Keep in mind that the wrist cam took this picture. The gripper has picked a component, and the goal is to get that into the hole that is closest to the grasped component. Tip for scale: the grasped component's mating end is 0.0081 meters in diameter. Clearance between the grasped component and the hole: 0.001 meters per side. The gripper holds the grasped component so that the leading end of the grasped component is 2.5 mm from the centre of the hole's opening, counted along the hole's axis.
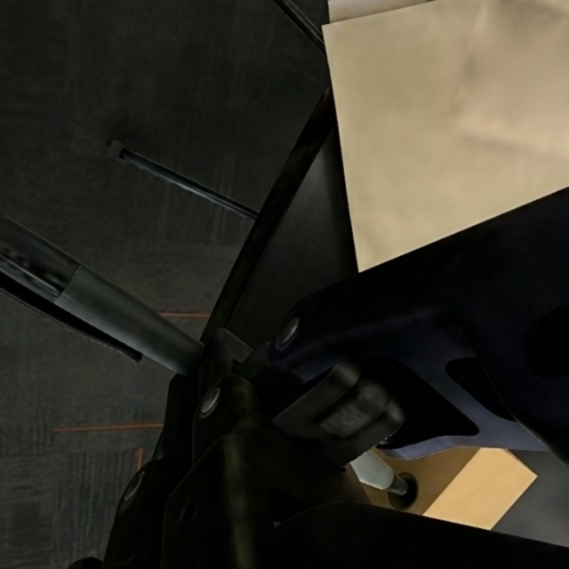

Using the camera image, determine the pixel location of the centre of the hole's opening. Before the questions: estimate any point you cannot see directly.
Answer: (402,491)
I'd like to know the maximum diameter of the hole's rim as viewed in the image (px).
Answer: 34 px
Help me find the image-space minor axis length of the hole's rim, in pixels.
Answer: 27 px
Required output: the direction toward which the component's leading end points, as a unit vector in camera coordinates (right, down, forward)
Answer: [0.73, 0.56, 0.39]
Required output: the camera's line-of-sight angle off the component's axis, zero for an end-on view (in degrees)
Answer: 44 degrees
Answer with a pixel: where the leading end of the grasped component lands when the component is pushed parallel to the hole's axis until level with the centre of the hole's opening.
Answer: (407,491)
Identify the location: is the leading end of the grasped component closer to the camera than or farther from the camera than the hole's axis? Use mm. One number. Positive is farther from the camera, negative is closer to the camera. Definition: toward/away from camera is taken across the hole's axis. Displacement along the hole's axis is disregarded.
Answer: -1.7
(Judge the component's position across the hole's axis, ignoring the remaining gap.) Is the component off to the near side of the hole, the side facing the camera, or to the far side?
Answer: near
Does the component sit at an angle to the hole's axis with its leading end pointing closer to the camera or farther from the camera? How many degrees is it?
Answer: closer, 6 degrees
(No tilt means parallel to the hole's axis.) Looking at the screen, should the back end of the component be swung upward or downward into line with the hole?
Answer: downward
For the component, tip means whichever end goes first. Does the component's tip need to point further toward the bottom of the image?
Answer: No
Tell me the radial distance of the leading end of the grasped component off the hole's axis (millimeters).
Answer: 1.8 mm
